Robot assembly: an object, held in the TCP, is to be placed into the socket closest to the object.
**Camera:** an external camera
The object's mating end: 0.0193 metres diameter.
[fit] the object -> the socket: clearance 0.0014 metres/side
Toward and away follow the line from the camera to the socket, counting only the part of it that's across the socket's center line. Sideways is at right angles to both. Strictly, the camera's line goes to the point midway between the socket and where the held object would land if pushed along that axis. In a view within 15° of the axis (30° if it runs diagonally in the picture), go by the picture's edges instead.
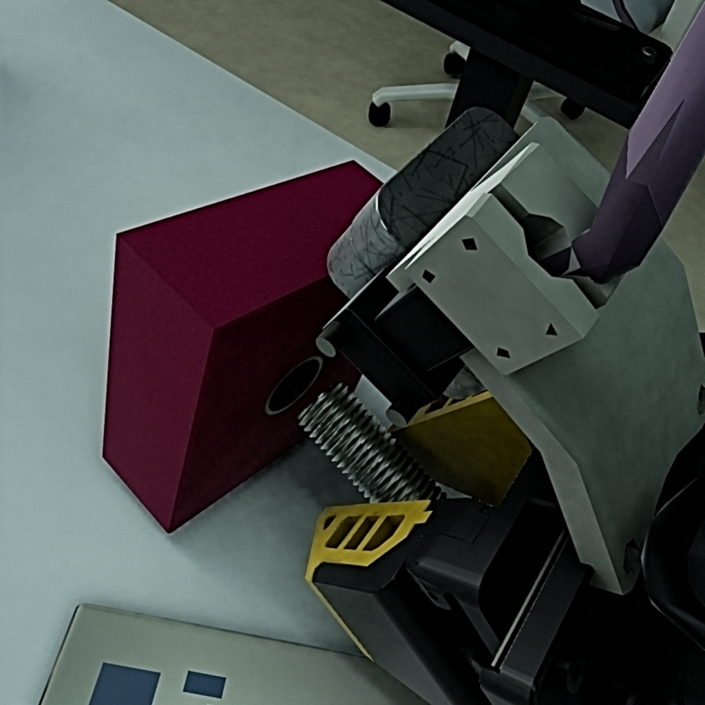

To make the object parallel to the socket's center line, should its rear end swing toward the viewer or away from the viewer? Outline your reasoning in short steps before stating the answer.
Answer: If it were straight, the object would be seen about 73° from end-on
It's seen about 87° from end-on
Its rear end leans 87 - 73 = 14° away from the viewer, so its leading end points toward the viewer
Answer: toward

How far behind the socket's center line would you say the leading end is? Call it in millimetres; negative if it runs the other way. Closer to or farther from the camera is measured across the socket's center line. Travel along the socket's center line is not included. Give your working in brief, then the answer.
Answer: Leading end at [317, 398], socket at [294, 385]
Gap along the axis ≈ 9.0 mm
Pushed straight in, it lands at [298, 379]
Its miss has a component of 1.5 px toward the viewer
Scale that way ≈ 1.04 px/mm
Offset = 1.5 / 1.04 = 1.4 mm
Answer: -1.4
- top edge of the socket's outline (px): [318, 360]
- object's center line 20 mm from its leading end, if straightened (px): [363, 441]
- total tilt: 15°
